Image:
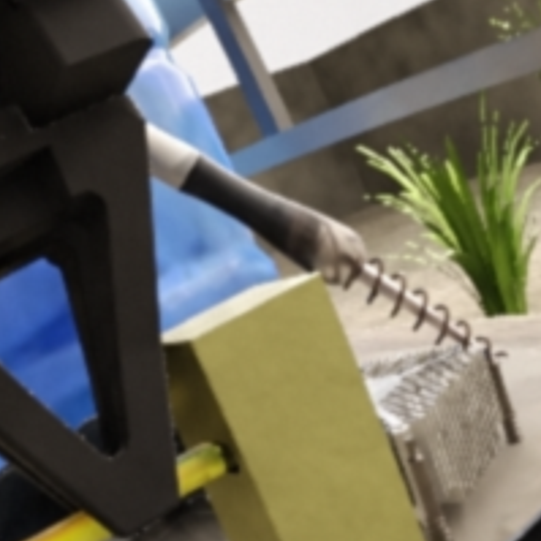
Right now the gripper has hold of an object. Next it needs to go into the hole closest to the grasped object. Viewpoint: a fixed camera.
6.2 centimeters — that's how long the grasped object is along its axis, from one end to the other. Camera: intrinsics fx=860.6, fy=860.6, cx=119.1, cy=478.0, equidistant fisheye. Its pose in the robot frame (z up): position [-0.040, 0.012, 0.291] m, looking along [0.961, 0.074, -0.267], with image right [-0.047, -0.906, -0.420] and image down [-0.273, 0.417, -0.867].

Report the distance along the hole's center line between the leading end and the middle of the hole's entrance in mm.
2 mm
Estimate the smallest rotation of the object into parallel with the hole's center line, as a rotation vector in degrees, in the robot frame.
[-1, 0, 1]
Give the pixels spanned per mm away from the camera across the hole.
1.8
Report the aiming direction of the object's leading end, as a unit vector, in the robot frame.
[0.33, -0.94, -0.02]
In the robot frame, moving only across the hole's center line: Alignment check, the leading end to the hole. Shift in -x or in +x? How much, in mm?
1 mm +x
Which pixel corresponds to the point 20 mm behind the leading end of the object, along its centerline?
(135, 501)
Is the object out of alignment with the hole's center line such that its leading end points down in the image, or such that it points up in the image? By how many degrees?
1° down
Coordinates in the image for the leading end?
(217, 454)
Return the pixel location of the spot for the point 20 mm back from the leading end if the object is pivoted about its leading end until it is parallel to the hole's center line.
(137, 502)
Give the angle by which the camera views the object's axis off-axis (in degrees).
69
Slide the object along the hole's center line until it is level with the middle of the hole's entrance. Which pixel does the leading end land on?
(225, 450)
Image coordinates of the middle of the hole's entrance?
(226, 457)
